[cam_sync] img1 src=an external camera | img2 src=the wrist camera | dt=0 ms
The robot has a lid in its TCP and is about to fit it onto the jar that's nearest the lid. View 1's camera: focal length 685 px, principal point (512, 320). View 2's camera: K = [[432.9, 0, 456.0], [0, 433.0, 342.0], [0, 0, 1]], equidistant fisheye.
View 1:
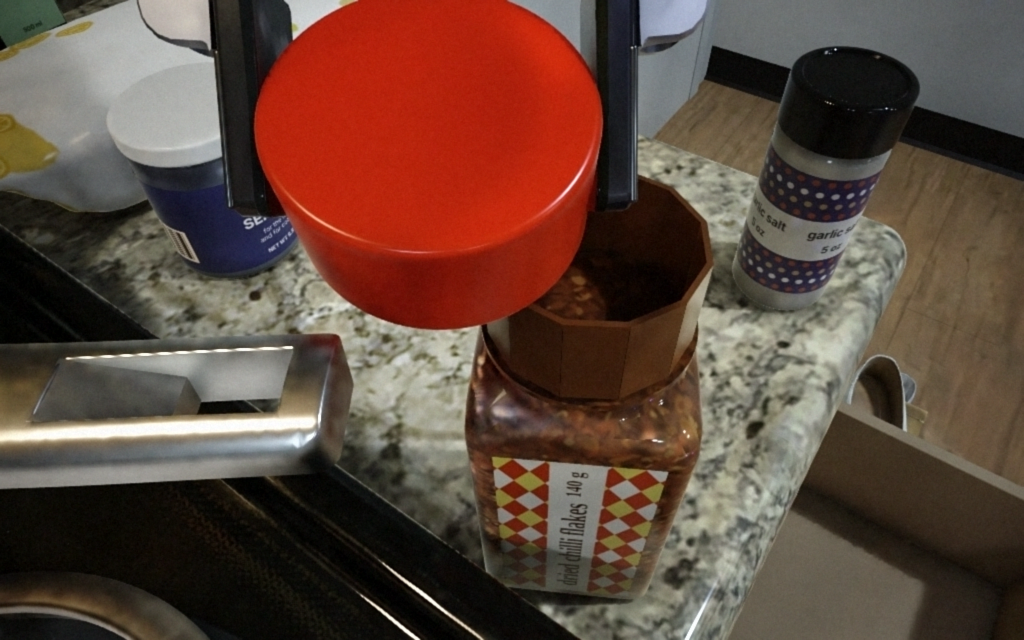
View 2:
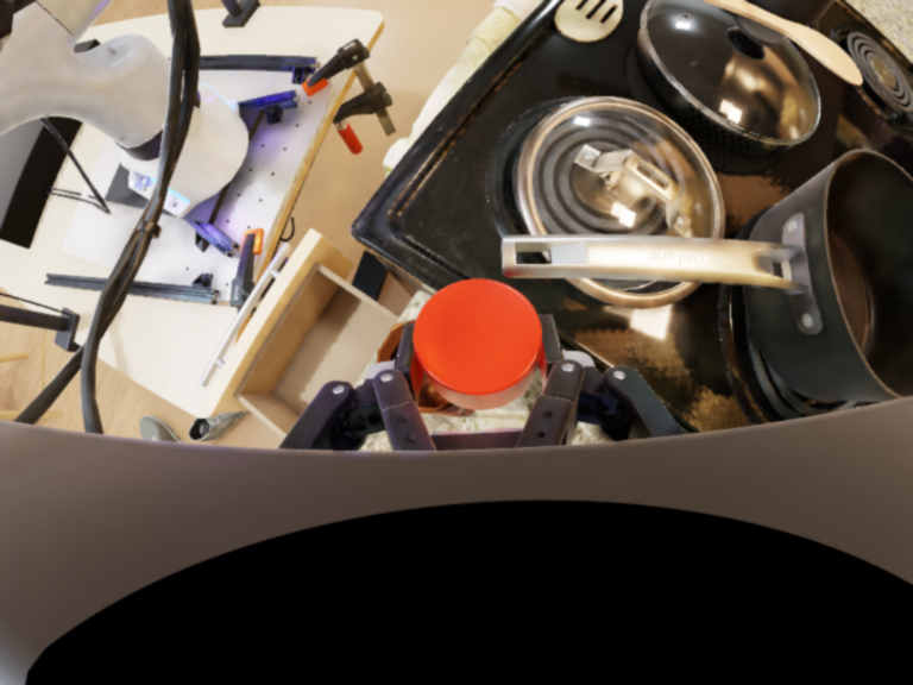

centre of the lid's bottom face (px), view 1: (443, 205)
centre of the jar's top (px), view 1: (595, 238)
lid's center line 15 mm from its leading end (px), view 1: (436, 158)
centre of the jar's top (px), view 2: (421, 366)
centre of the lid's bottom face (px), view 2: (480, 356)
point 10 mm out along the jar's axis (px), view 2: (418, 365)
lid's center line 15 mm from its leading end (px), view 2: (478, 344)
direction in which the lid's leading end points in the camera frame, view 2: [0.11, 0.37, 0.92]
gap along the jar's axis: 13.1 mm
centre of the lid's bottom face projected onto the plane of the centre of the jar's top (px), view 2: (481, 357)
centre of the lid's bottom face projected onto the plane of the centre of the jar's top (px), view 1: (450, 253)
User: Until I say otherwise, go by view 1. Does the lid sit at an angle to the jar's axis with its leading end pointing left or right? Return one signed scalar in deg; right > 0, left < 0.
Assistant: -2
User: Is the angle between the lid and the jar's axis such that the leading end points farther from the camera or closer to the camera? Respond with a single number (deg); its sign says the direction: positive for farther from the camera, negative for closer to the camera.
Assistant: 16
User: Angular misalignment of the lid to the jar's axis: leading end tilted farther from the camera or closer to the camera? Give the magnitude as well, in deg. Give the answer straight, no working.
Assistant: 16 deg farther
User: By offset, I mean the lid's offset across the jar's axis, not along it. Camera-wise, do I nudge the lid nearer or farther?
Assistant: farther
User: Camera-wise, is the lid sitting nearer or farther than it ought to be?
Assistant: nearer
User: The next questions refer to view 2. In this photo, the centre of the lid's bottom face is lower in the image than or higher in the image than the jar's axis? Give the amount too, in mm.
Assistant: 4.2 mm higher
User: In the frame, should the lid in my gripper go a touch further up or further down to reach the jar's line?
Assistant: down
